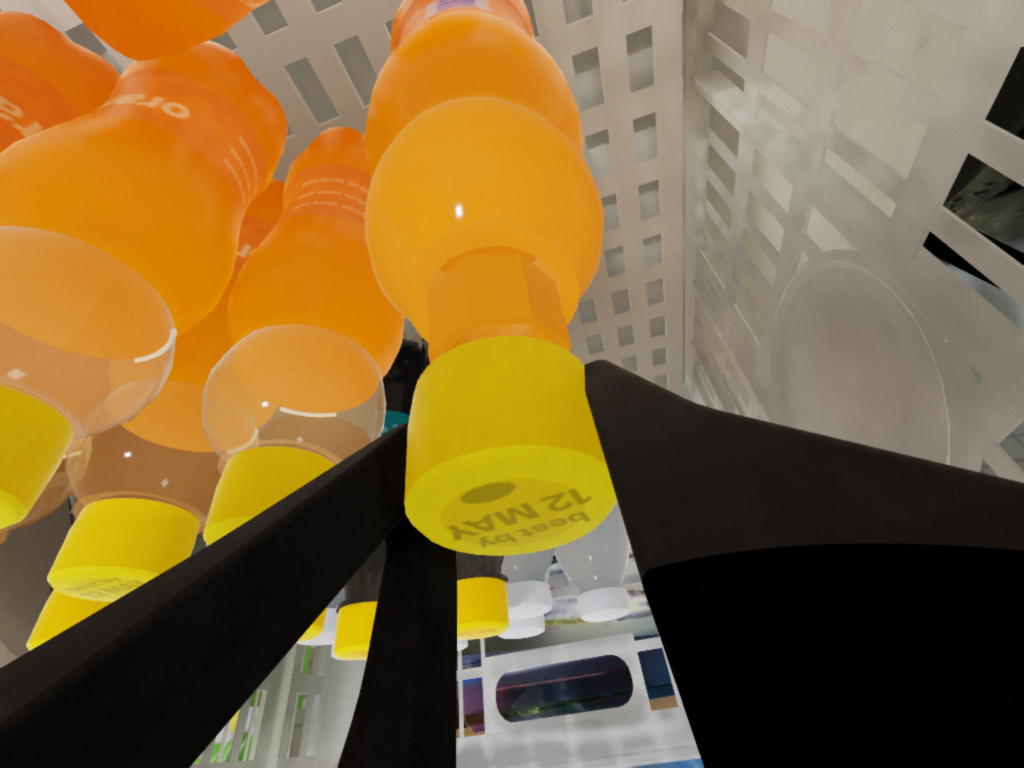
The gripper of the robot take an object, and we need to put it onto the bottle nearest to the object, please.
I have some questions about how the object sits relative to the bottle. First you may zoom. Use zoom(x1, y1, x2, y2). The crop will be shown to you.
zoom(370, 270, 670, 570)
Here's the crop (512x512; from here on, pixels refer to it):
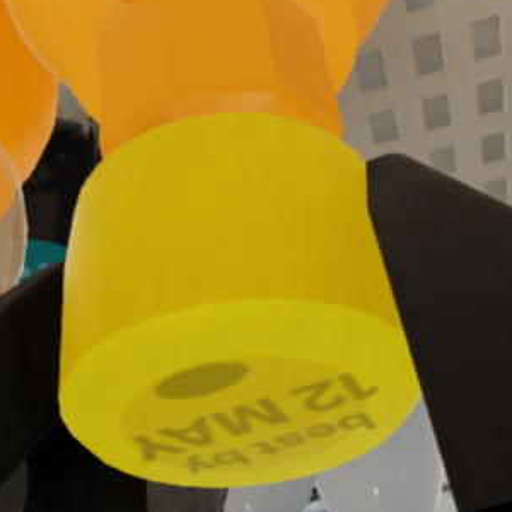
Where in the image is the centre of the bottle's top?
(222, 169)
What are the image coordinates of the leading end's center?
(228, 226)
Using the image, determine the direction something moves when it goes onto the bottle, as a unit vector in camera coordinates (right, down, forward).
[-0.10, -0.77, 0.63]
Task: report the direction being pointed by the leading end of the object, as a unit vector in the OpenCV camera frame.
[-0.08, -0.73, 0.67]
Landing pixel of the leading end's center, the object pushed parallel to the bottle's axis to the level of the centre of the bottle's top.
(224, 187)
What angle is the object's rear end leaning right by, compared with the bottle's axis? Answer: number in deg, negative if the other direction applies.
-1
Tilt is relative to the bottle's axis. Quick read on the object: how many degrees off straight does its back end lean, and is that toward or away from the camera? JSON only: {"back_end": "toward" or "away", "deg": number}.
{"back_end": "toward", "deg": 3}
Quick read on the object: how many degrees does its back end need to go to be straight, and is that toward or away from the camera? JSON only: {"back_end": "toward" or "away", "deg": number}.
{"back_end": "away", "deg": 3}
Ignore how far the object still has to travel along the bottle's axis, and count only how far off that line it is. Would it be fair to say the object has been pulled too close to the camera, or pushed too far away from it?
pushed
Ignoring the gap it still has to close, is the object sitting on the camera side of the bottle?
No
